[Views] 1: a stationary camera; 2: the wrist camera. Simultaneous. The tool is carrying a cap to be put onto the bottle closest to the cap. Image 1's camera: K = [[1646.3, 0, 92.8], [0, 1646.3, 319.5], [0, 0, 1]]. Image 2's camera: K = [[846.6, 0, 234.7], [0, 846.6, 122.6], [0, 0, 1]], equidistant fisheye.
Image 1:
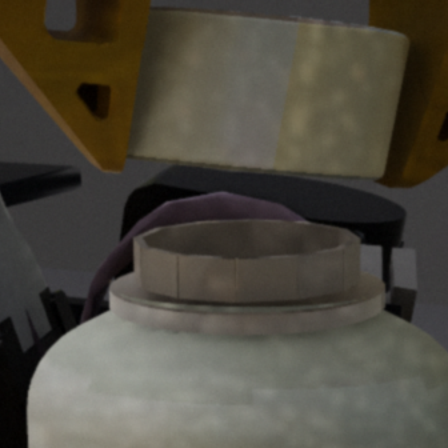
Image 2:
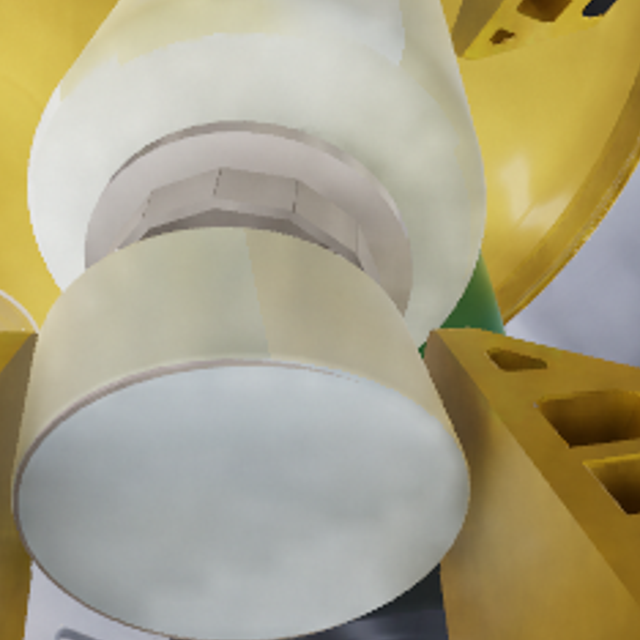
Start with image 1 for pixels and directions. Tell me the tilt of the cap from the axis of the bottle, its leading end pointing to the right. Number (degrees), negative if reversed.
-7
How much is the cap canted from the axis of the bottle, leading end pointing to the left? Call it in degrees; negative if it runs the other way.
+7
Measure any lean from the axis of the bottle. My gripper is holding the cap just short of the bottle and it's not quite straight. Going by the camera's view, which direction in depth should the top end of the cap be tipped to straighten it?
Toward the camera
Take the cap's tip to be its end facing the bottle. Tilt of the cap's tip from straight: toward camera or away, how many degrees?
Toward, 7°
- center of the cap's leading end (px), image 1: [243, 169]
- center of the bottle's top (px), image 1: [244, 237]
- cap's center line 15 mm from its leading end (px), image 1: [254, 74]
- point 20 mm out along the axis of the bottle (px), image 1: [243, 112]
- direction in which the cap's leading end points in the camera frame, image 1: [-0.11, 0.99, 0.12]
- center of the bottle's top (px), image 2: [234, 319]
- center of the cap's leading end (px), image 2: [223, 378]
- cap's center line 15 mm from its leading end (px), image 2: [225, 470]
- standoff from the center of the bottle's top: 11.0 mm
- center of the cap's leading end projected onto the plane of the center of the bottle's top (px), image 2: [235, 318]
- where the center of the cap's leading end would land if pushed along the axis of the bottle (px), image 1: [244, 237]
